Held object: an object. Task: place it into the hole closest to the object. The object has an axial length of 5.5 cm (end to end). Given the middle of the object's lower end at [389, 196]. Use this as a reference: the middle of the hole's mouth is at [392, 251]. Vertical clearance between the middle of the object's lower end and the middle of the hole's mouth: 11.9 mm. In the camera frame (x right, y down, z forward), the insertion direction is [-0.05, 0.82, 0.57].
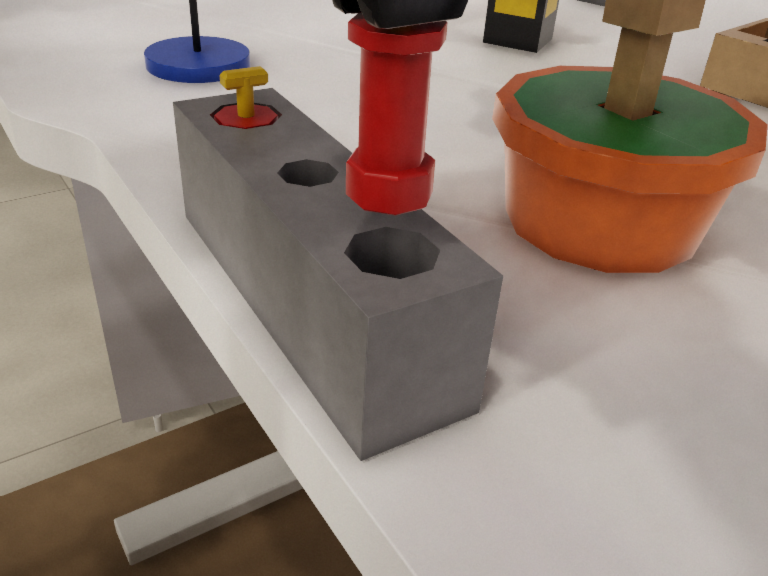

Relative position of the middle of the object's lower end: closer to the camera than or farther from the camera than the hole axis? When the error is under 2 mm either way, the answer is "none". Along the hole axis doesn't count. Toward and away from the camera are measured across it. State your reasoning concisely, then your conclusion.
Lower end at [389, 196], hole at [392, 251]
Gap along the axis ≈ 11.9 mm
Pushed straight in, it lands at [386, 239]
Its miss has a component of 11.1 px farther from the camera
Scale that way ≈ 2.18 px/mm
Offset = 11.1 / 2.18 = 5.1 mm
=> Farther
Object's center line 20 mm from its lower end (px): [393, 114]
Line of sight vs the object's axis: 62°
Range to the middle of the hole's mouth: 17.4 cm
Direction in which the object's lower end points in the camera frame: [-0.04, 0.82, 0.57]
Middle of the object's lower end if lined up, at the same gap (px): [395, 207]
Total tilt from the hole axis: 1°
